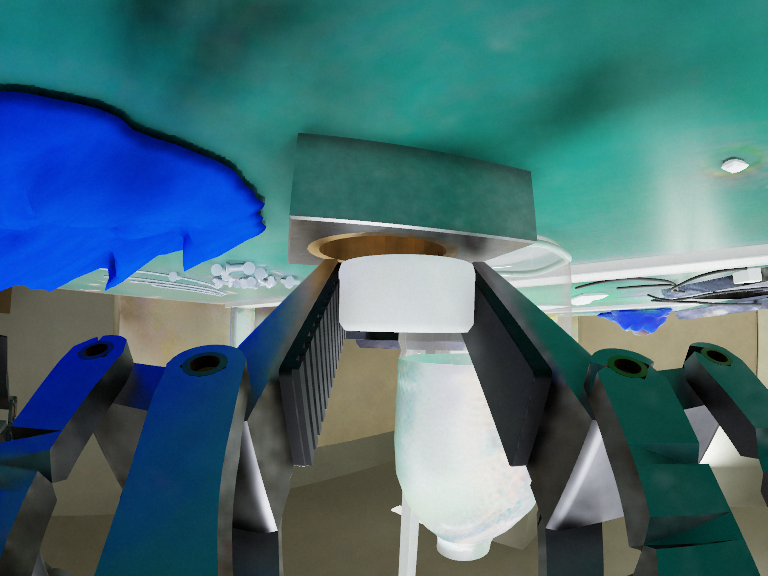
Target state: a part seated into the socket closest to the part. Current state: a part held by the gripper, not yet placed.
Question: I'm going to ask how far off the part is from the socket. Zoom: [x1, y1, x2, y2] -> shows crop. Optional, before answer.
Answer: [220, 80, 570, 430]
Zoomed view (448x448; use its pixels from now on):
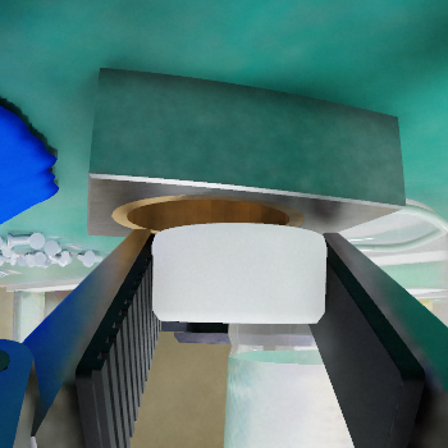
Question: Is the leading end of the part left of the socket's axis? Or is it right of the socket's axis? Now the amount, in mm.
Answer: 6.8 mm right
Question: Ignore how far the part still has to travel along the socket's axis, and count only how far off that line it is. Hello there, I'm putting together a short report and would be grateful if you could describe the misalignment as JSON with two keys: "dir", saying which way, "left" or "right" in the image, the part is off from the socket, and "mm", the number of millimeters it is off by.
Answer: {"dir": "right", "mm": 6.8}
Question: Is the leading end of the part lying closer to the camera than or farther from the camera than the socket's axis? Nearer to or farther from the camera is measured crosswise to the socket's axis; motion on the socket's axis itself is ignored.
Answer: closer
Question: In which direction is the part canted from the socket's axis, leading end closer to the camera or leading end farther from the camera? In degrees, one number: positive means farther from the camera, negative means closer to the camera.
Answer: -1
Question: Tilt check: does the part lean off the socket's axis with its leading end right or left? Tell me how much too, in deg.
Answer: 0 degrees
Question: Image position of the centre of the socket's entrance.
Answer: (208,220)
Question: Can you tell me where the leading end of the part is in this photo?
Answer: (239,239)
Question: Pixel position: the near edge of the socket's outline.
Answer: (205,199)
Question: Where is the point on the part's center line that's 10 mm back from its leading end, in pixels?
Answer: (238,287)
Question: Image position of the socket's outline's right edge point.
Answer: (289,221)
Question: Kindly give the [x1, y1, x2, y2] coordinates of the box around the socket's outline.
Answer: [126, 199, 289, 235]
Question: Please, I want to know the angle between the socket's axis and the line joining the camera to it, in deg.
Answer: 78
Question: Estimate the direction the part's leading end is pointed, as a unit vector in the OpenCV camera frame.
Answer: [0.02, -0.99, 0.11]
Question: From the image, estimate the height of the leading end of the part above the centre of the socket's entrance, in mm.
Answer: 5.7
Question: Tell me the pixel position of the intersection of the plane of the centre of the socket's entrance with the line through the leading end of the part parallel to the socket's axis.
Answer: (239,212)
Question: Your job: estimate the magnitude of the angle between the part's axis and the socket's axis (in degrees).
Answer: 1
